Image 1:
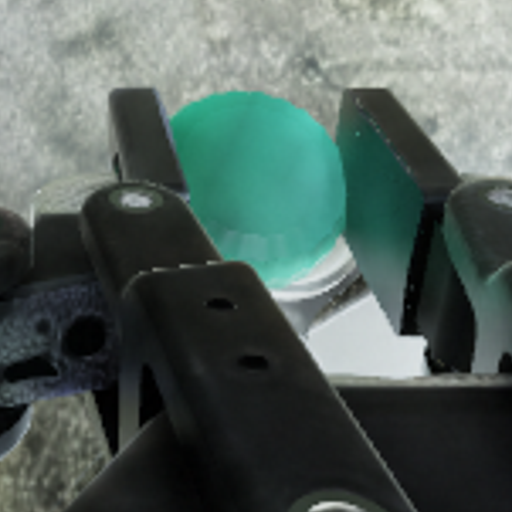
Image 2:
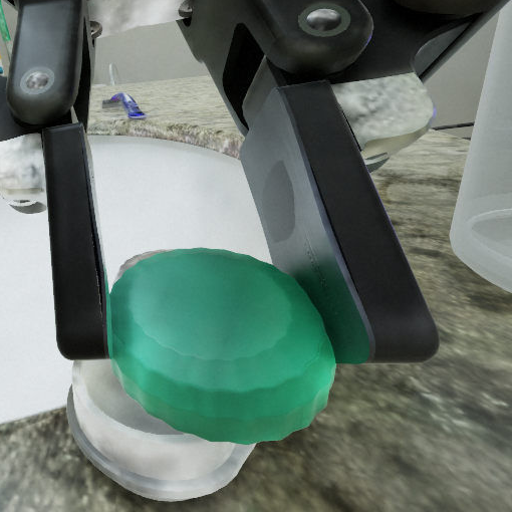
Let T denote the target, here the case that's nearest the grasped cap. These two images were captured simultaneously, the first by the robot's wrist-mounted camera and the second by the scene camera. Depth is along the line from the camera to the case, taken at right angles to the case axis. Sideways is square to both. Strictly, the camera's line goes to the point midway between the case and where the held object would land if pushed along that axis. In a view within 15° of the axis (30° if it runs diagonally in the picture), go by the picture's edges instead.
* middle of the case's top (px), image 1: (289, 209)
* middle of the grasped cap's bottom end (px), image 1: (239, 198)
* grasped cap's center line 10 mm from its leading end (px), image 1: (252, 169)
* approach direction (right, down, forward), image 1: [0.07, 0.29, 0.95]
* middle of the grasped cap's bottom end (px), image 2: (205, 345)
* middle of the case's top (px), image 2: (149, 373)
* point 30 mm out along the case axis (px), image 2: (146, 214)
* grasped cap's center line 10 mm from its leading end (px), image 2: (203, 300)
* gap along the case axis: 6.9 mm
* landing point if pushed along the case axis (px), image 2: (204, 378)
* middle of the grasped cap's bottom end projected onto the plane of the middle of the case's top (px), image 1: (234, 208)

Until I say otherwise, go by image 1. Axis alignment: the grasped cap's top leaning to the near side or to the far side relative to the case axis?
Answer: far side

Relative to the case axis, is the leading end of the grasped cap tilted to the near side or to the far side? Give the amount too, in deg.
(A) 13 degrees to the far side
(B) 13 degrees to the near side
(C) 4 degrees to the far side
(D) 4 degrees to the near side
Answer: B
